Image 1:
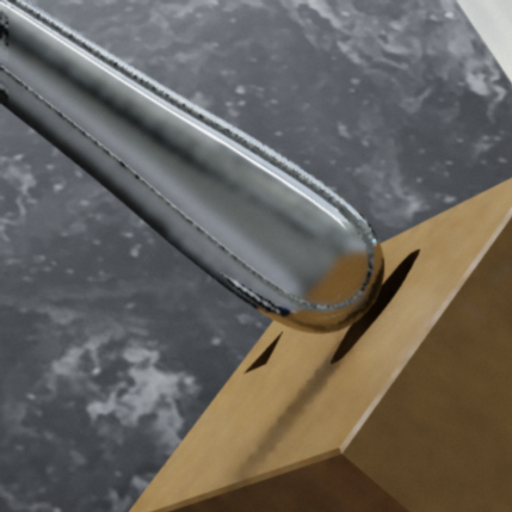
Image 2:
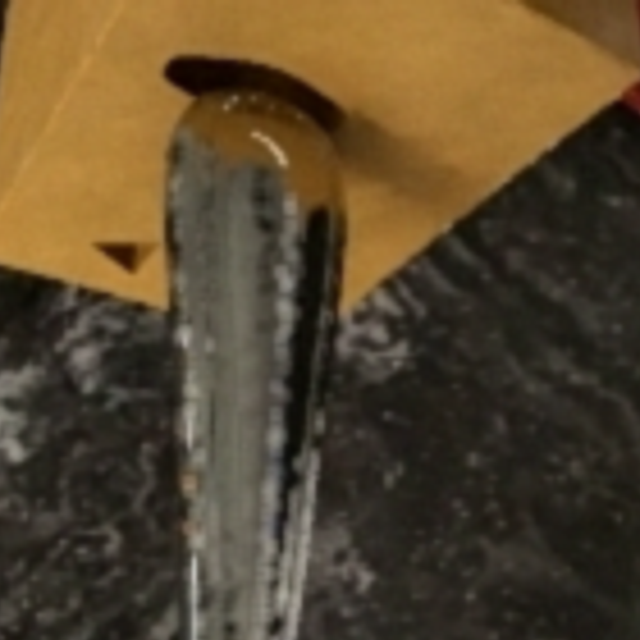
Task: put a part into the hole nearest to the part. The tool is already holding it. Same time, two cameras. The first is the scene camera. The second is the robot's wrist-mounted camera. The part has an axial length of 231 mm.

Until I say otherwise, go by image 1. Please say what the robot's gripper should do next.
Tilt the part's rear end 6° up in the image and 4° closer to the camera, pivoting on its leading end. Then guide it straight in.
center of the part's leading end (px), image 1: (372,303)
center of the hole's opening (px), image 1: (375,305)
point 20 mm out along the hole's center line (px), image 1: (273,215)
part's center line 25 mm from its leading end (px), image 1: (231,204)
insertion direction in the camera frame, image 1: [0.71, 0.64, 0.30]
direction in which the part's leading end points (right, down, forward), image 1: [0.79, 0.56, 0.24]
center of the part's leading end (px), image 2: (257,97)
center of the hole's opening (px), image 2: (256,94)
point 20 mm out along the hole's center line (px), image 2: (251,212)
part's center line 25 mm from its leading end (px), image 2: (256,262)
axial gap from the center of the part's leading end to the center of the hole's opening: 0.6 mm
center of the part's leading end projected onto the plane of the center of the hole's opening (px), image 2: (257,93)
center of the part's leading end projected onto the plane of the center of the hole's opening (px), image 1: (375,306)
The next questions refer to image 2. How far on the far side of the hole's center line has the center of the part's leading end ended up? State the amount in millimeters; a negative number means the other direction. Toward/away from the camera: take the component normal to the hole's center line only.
-0.1
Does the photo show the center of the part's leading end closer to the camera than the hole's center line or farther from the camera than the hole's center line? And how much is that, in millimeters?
0.1 mm closer
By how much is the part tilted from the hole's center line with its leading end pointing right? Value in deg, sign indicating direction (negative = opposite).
-1
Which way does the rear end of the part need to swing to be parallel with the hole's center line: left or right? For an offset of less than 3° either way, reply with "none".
none
